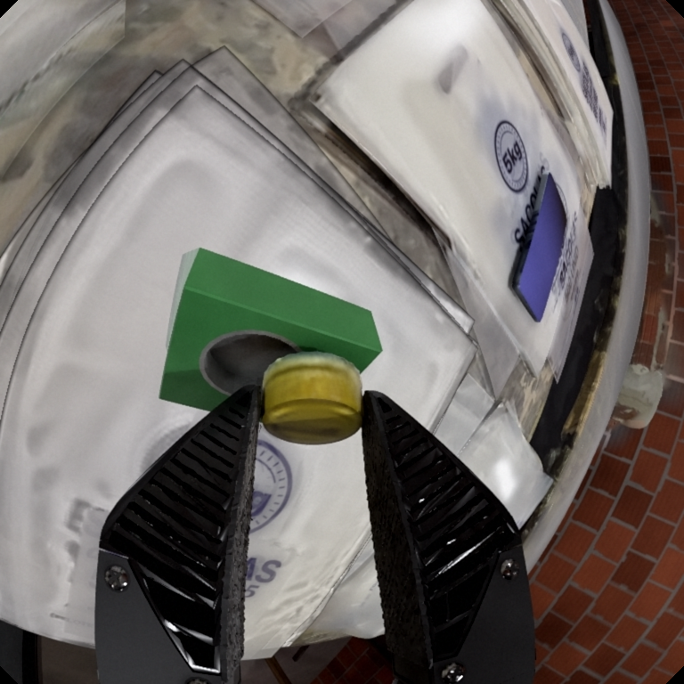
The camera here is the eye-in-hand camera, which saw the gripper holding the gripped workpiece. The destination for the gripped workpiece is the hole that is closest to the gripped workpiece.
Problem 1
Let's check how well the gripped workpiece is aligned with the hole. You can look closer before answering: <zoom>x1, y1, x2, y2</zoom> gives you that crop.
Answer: <zoom>160, 290, 470, 600</zoom>
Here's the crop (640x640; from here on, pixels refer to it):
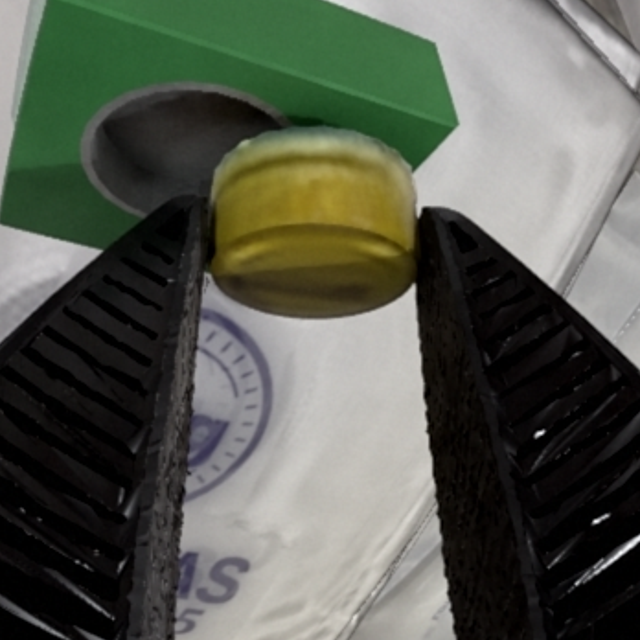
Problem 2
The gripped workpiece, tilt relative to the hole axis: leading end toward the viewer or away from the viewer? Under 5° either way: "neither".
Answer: neither
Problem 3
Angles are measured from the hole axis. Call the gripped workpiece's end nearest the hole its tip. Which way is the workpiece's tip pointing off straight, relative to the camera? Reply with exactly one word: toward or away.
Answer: toward
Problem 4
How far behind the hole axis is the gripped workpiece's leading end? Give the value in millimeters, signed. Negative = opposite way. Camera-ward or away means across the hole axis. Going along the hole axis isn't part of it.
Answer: 2
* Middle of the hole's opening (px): (192, 164)
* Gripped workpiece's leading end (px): (314, 191)
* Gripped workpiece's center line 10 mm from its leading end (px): (313, 254)
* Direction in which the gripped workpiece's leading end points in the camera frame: [-0.05, -0.74, 0.67]
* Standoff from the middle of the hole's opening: 3 mm
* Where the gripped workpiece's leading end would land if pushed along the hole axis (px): (312, 173)
